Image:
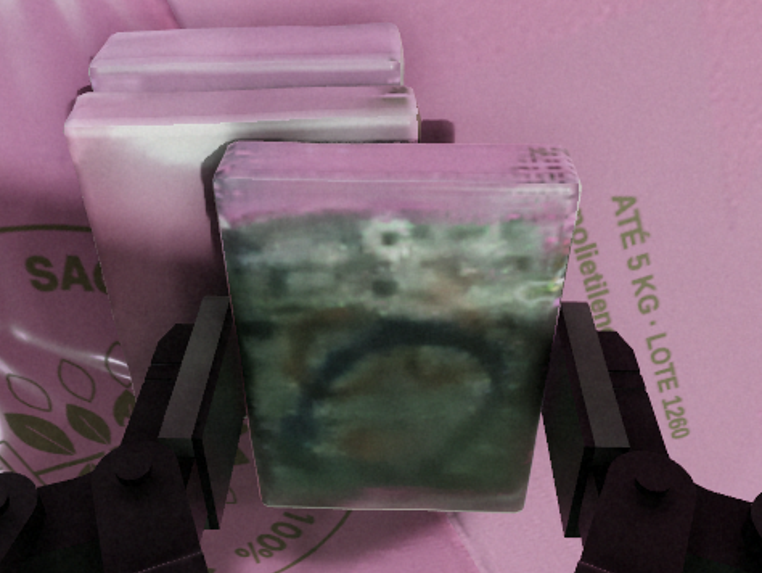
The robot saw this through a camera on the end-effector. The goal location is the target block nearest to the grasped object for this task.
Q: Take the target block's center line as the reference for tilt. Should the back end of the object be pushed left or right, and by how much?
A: Right, 4°
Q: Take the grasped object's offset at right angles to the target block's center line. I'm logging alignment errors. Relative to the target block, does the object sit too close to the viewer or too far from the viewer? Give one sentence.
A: It sits too far from the viewer.
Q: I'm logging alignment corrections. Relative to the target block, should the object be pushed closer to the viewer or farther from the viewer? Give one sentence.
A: It should be pushed closer to the viewer.
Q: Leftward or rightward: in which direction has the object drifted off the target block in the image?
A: Rightward
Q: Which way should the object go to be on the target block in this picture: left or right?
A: left
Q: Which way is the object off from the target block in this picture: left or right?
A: right
